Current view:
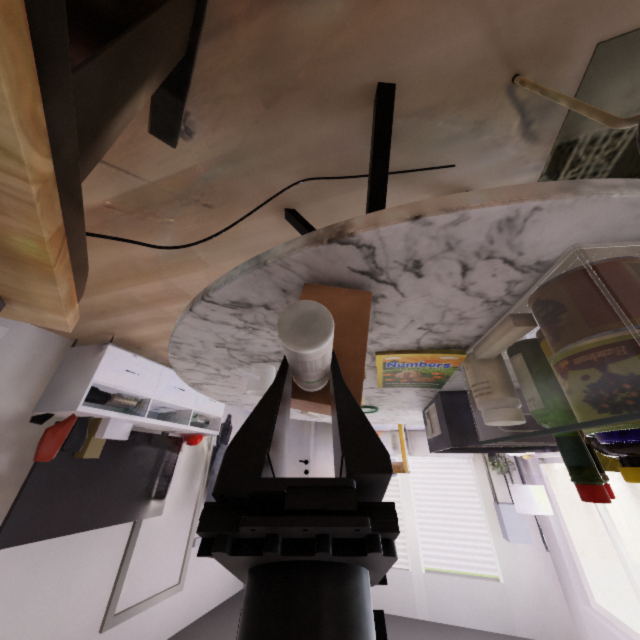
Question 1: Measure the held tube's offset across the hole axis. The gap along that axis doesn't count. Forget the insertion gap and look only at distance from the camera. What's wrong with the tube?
Too close to the camera.
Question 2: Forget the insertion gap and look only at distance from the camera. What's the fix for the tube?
Move it away from the camera.
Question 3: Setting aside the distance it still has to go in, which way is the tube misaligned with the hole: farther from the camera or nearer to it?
Nearer
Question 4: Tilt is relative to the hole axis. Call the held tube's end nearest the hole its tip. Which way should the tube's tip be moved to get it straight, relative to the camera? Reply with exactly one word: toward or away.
toward
